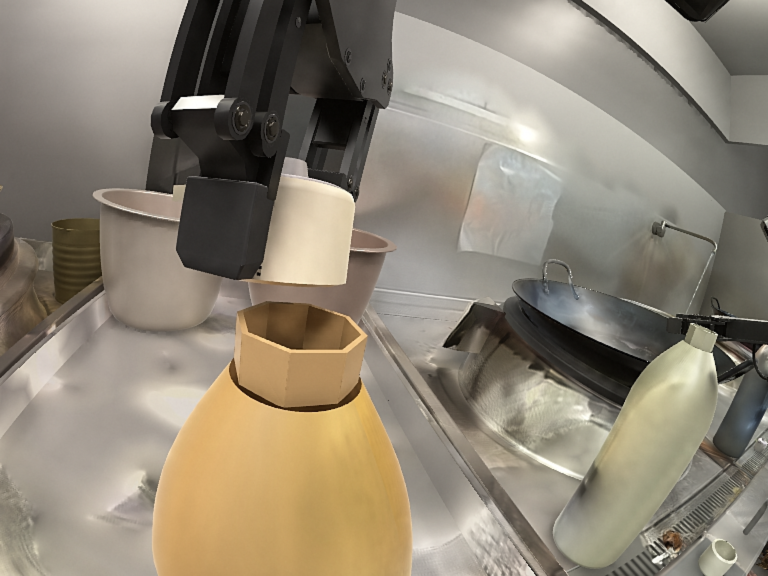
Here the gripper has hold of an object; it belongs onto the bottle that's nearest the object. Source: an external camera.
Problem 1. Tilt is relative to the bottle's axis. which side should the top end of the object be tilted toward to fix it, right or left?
right
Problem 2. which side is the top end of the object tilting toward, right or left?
left
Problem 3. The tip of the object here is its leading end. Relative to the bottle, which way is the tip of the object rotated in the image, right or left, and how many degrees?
Right, 2 degrees
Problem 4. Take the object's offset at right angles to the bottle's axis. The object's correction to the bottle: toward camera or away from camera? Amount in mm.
Toward camera, 11.8 mm.
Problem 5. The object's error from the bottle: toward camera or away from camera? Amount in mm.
Away from camera, 11.8 mm.
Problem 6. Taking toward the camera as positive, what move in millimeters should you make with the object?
11.8 mm
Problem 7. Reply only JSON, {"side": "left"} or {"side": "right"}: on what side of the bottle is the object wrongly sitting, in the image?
{"side": "left"}
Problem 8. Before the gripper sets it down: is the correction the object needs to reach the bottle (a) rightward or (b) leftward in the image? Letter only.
a
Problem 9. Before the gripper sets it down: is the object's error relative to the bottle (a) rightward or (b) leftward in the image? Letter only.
b
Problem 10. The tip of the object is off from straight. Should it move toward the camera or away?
away
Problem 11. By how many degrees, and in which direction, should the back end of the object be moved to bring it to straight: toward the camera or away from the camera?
10°, toward the camera
